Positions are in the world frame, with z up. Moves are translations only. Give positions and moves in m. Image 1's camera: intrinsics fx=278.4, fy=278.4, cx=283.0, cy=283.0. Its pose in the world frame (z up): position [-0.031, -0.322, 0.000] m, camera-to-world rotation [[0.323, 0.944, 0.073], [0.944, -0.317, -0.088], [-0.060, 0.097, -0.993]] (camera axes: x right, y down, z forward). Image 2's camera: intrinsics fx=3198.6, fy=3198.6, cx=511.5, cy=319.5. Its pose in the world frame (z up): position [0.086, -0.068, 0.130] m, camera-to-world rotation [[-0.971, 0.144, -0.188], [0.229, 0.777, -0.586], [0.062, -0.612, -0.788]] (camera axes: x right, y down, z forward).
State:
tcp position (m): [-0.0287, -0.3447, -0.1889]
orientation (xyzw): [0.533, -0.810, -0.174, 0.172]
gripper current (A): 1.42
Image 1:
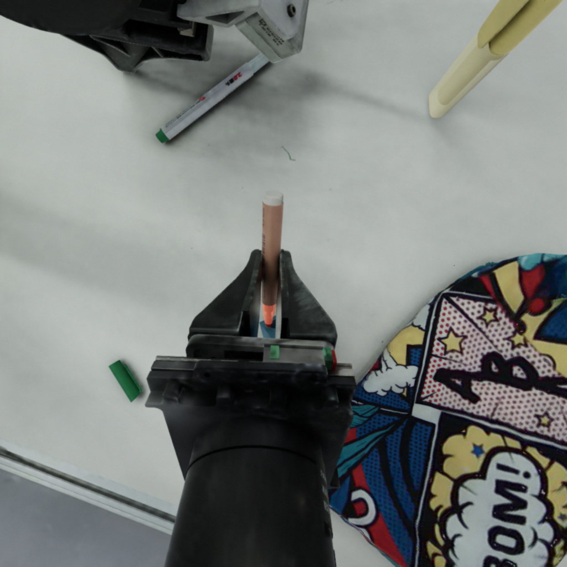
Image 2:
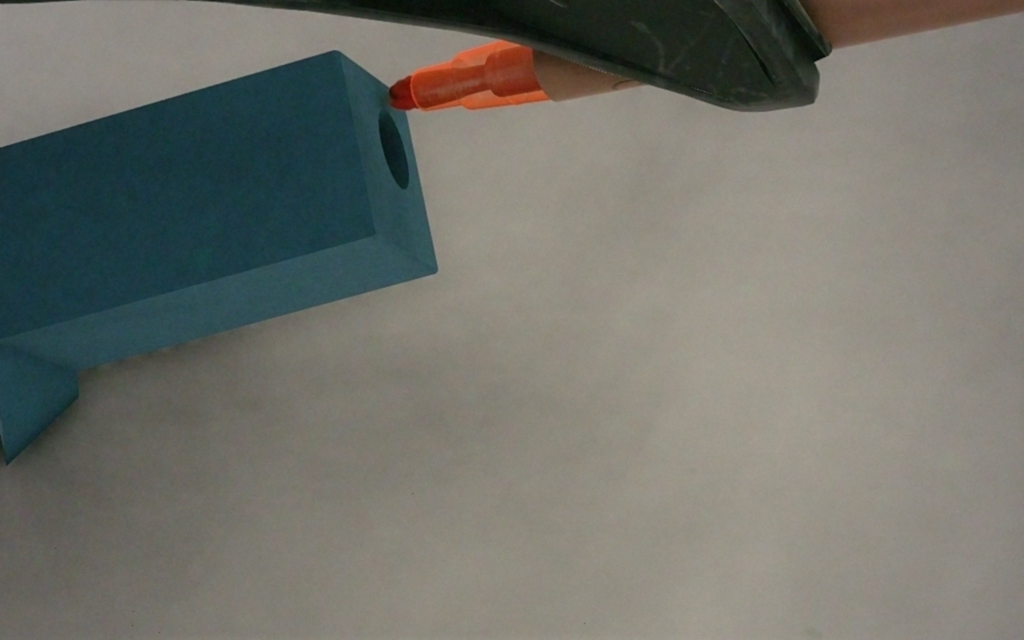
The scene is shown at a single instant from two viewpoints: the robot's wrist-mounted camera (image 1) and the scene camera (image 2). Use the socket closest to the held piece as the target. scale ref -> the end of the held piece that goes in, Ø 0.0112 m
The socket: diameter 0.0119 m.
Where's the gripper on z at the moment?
-0.1889
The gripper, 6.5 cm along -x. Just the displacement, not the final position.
[-0.0650, 0.0000, 0.0000]
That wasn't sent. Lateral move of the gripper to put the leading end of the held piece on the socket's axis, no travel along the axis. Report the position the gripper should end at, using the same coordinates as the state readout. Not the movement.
[-0.0291, -0.3383, -0.1924]
